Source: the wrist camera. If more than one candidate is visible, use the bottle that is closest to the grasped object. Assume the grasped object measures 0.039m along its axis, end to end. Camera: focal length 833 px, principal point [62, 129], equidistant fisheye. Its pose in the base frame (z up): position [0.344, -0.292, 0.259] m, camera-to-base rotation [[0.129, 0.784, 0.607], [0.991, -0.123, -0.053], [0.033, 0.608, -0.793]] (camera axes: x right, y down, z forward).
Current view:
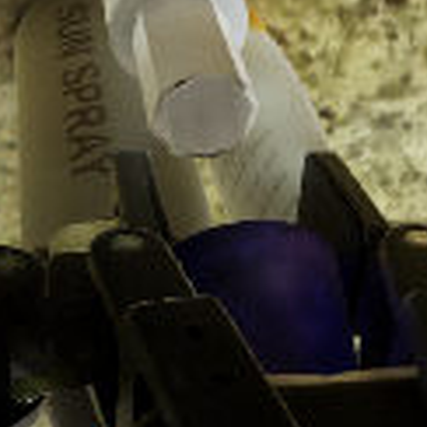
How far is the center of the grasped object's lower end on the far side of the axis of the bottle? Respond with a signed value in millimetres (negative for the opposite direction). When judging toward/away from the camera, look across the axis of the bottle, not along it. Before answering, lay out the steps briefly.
Leading end at [243, 279], bottle at [204, 117]
Gap along the axis ≈ 37.7 mm
Pushed straight on, it lands at [210, 151]
Its miss has a component of 35.0 px away from the camera
Scale that way ≈ 3.6 px/mm
Offset = 35.0 / 3.6 = 9.7 mm
Answer: 9.7
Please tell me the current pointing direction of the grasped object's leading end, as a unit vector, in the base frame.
[-0.09, 0.06, -0.99]
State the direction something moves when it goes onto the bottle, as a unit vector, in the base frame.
[0.00, 0.00, -1.00]
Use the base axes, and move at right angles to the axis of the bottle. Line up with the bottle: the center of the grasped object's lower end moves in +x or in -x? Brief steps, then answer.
Move right ≈ 0.8 mm, along [-0.19, 0.98, 0.00]
Move away from the camera ≈ -9.7 mm, along [0.98, 0.19, 0.00]
x: 0.8 × -0.19 + -9.7 × 0.98 = -9.7 mm
Answer: -x
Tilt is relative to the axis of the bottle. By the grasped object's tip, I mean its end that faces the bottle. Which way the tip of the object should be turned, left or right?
It should be turned to the left.
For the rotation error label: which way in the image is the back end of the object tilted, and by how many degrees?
Left, 4°
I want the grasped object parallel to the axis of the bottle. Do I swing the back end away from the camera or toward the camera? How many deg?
toward, 4°
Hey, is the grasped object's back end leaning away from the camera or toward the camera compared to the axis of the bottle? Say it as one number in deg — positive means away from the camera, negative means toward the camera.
4
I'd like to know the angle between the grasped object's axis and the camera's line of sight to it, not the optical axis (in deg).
54°
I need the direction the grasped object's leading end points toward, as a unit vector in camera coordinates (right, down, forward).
[0.02, -0.68, 0.73]
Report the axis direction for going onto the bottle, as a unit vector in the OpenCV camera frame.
[-0.03, -0.61, 0.79]
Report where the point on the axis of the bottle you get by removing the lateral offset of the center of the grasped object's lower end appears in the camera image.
[238, 244]
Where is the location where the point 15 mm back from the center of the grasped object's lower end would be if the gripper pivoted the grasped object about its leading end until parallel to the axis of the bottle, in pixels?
[258, 343]
